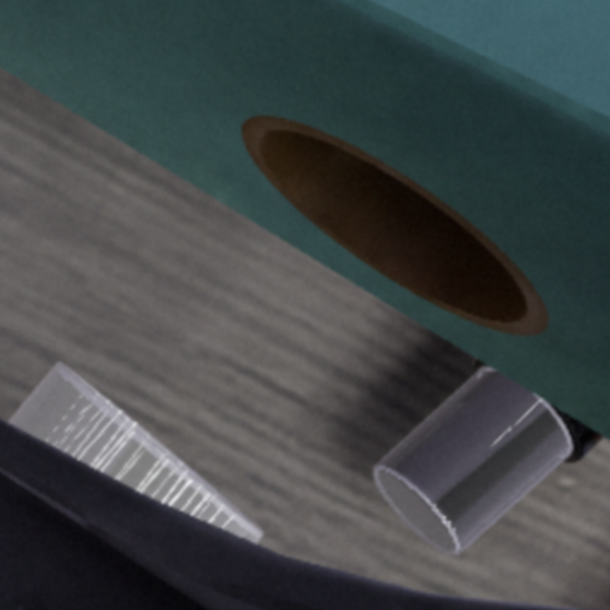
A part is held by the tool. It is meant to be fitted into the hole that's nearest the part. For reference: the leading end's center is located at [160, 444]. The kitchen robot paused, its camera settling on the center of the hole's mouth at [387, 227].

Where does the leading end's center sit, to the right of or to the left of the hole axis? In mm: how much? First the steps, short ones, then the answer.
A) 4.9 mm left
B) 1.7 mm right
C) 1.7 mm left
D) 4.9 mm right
Leading end at [160, 444], hole at [387, 227]
Gap along the axis ≈ 28.4 mm
Pushed straight in, it lands at [330, 217]
Its miss has a component of 51.7 px left
Scale that way ≈ 10.59 px/mm
Offset = 51.7 / 10.59 = 4.9 mm
Final answer: A
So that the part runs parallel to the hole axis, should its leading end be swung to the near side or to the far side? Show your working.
If it were straight, the part would be seen about 88° from end-on
It's seen about 91° from end-on
Its tail end leans 91 - 88 = 3° to the far side, so its leading end points to the near side
Final answer: Far side
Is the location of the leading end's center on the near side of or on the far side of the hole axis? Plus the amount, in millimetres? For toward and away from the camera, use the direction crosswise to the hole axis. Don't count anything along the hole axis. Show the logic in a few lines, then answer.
Leading end at [160, 444], hole at [387, 227]
Gap along the axis ≈ 28.4 mm
Pushed straight in, it lands at [330, 217]
Its miss has a component of 23.7 px to the far side
Scale that way ≈ 2.66 px/mm
Offset = 23.7 / 2.66 = 8.9 mm
Final answer: Far side, 8.9 mm
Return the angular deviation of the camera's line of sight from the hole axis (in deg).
75°
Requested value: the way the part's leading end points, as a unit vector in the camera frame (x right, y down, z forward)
[0.64, -0.77, 0.02]
